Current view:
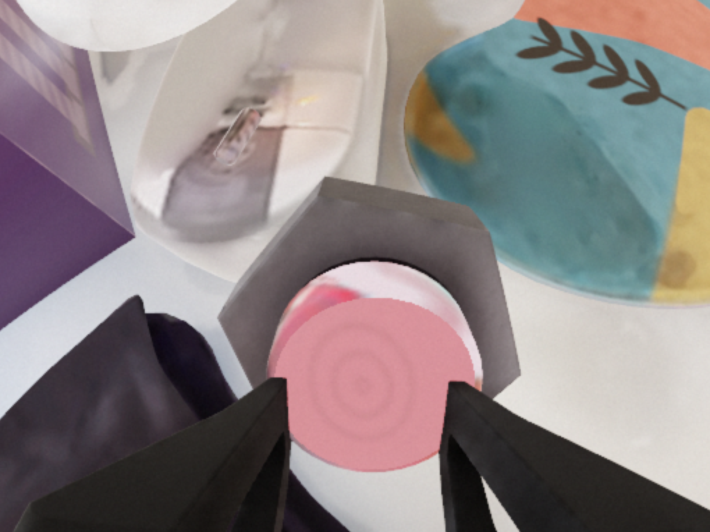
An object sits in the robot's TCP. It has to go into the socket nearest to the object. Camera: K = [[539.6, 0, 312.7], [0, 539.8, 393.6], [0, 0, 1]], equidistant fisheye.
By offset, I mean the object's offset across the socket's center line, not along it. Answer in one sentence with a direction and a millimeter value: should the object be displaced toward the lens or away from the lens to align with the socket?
It should be displaced 2.4 mm away from the lens.

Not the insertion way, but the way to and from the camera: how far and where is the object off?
2.4 mm too close to the camera
